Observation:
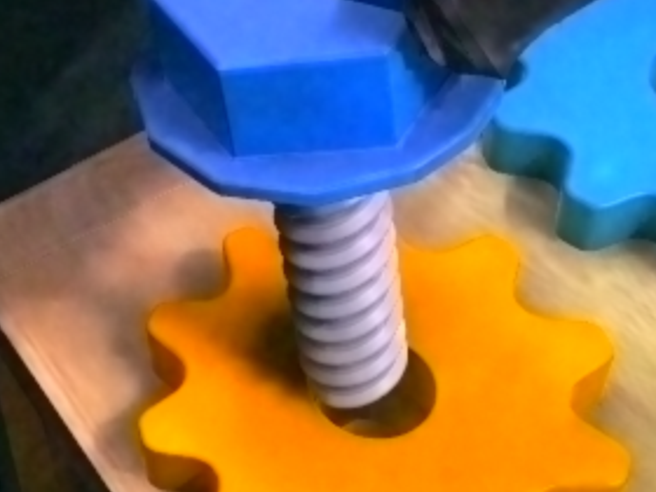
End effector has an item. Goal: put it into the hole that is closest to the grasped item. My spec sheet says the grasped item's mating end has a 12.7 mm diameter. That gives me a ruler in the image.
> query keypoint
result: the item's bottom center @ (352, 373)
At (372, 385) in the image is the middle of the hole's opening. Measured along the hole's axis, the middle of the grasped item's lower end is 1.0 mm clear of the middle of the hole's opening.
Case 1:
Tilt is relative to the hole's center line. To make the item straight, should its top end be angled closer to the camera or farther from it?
It should be angled closer to the camera.
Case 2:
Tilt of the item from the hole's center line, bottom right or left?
Right
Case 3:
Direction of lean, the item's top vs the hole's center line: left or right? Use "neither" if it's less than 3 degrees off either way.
Left
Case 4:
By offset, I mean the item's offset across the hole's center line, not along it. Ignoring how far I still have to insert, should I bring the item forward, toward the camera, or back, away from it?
I should bring it forward.
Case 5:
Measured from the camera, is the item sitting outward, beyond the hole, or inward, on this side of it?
Outward
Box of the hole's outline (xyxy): [312, 335, 435, 437]
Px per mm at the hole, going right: 9.2
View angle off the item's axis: 36 degrees
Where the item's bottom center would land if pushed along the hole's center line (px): (352, 378)
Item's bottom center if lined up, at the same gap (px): (373, 380)
